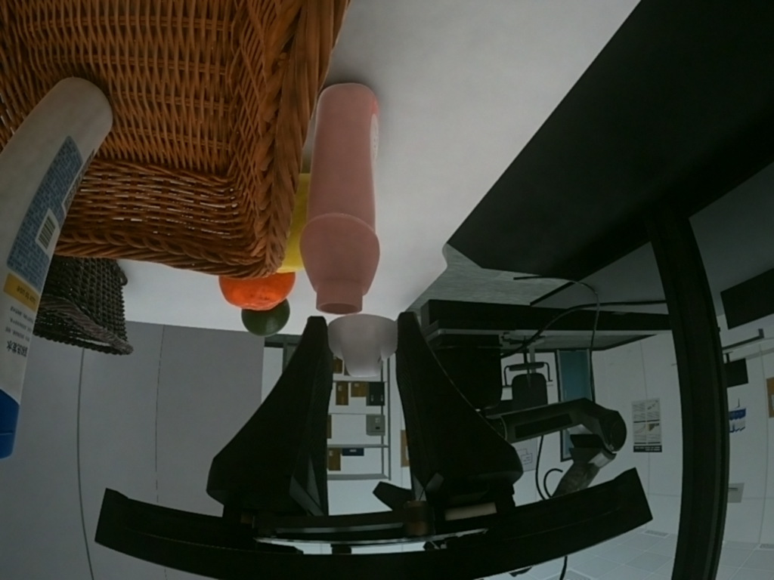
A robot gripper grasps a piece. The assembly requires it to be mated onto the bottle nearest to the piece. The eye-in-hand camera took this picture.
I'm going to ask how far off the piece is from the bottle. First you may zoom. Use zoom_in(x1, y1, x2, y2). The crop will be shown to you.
zoom_in(250, 240, 420, 410)
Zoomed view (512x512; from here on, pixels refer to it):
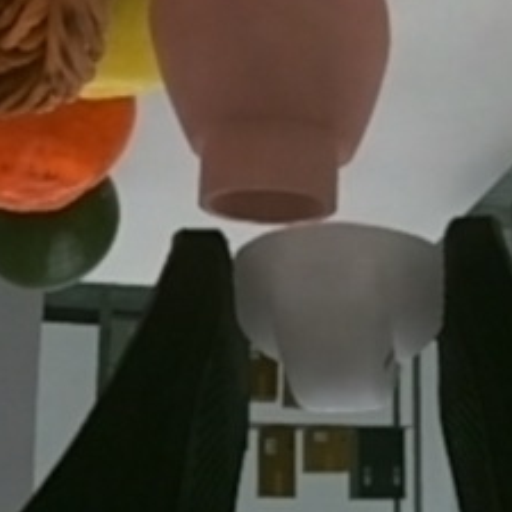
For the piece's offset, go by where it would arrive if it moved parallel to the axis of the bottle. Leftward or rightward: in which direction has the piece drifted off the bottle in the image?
Rightward
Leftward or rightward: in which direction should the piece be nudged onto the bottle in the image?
Leftward
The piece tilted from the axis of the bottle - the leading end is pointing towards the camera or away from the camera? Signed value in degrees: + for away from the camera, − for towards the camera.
8.7
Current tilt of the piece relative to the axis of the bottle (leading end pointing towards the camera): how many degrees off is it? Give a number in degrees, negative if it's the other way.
-8.7
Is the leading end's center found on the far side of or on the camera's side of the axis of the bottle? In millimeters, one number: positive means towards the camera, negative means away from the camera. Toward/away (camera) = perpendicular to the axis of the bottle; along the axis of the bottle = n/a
3.1
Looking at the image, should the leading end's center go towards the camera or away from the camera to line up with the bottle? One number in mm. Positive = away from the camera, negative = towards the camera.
3.1
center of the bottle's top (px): [267, 207]
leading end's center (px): [341, 261]
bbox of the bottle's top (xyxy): [197, 186, 338, 225]
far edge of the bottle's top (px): [269, 225]
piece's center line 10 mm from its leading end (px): [340, 335]
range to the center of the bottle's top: 14.2 cm
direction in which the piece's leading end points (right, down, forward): [-0.02, -0.88, 0.47]
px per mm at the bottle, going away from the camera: 2.1
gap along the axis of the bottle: 8.1 mm
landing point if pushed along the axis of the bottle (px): [341, 202]
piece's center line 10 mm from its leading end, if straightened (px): [340, 337]
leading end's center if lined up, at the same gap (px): [266, 265]
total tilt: 8.7 deg
